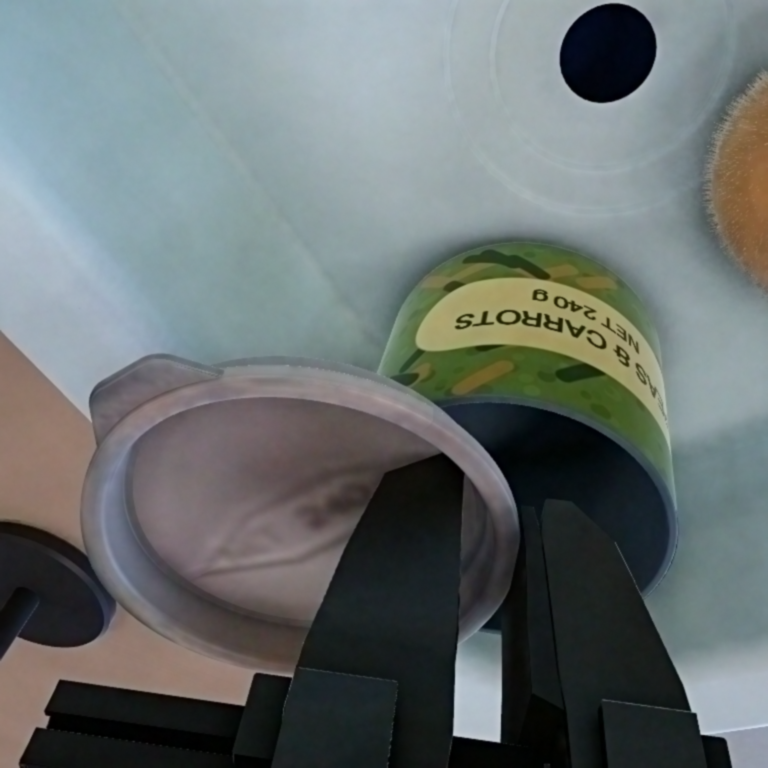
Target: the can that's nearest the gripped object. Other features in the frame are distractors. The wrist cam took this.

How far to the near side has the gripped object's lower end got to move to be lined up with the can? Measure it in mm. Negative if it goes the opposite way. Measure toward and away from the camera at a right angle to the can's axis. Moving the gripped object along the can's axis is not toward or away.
-18

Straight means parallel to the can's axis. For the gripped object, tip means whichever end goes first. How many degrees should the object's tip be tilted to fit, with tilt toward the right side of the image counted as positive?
9.8°

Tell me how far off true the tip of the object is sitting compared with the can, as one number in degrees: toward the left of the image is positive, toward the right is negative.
9.8°

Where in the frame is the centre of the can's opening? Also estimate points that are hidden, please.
(500, 530)

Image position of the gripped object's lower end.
(306, 505)

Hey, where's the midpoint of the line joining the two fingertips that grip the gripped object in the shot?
(486, 530)

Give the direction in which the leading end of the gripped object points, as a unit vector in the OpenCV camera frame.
[0.03, -0.62, 0.78]

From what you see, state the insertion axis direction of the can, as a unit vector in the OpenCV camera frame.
[0.20, -0.59, 0.78]

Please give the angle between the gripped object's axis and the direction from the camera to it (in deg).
47.2°

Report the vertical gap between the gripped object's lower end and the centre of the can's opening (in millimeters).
23 mm

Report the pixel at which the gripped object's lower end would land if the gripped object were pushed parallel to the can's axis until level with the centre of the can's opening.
(341, 414)
